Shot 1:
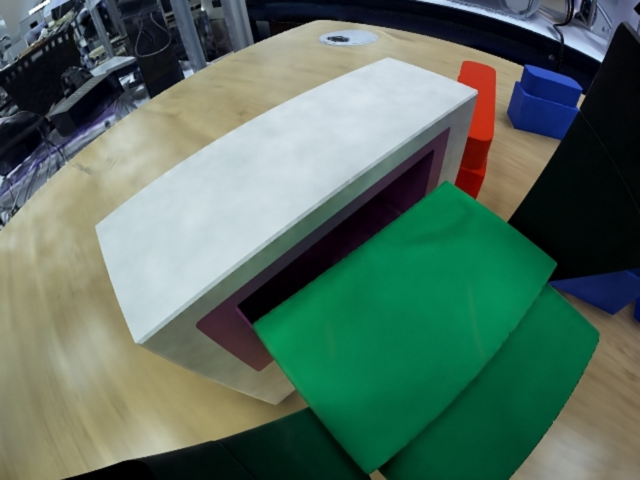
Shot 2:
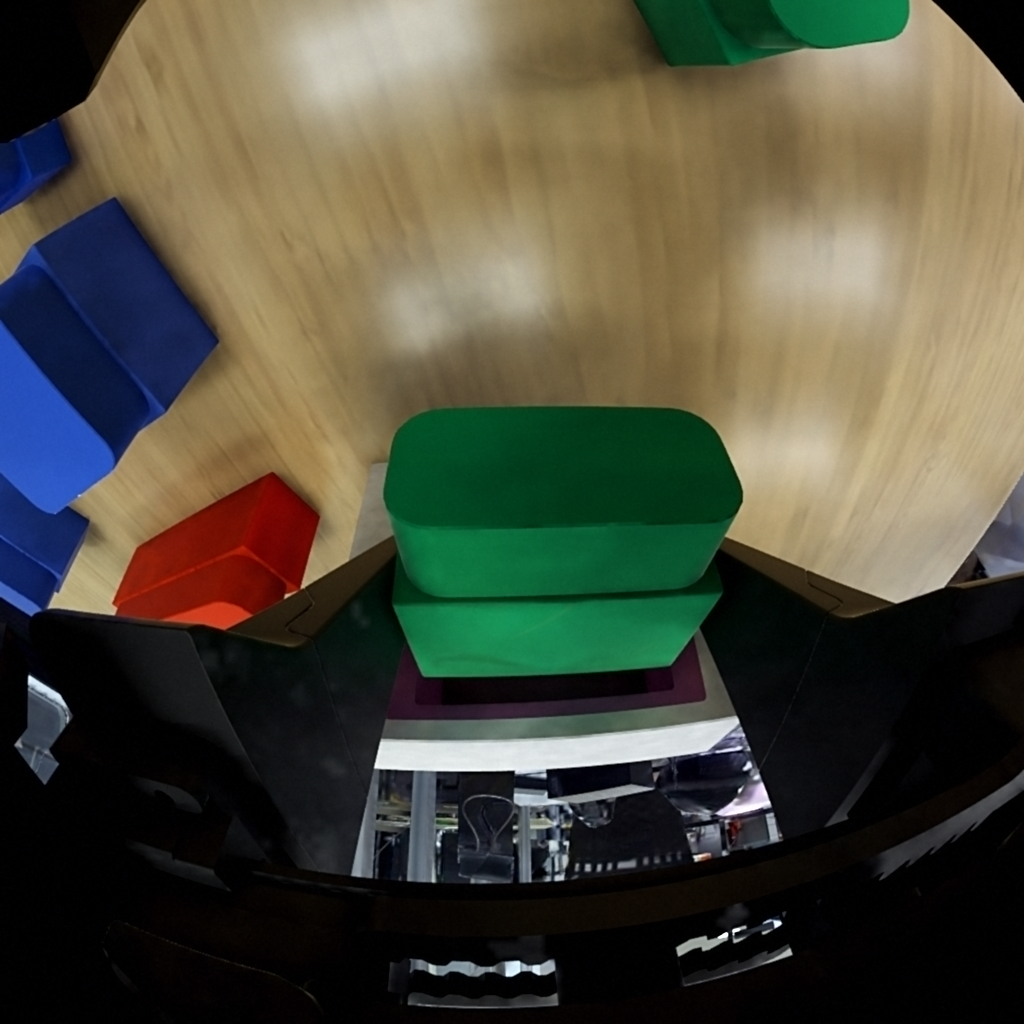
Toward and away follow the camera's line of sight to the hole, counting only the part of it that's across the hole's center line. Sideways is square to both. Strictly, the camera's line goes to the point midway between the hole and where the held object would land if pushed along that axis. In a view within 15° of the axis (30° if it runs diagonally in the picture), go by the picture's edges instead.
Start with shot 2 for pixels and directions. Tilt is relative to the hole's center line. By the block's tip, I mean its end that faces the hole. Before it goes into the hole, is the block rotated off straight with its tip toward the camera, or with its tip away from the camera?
It's rotated with its tip away from the camera.
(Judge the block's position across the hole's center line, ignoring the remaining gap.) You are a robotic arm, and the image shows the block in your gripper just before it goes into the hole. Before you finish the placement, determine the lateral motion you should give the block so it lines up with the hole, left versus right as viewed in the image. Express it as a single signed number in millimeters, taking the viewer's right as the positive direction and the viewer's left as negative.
-1.3 mm
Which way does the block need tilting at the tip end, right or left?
Right
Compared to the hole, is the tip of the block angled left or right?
Left.
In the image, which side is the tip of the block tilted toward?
Left
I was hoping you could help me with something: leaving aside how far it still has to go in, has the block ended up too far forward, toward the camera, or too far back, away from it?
back
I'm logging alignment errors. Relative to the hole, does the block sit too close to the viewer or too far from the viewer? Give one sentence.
It sits too far from the viewer.
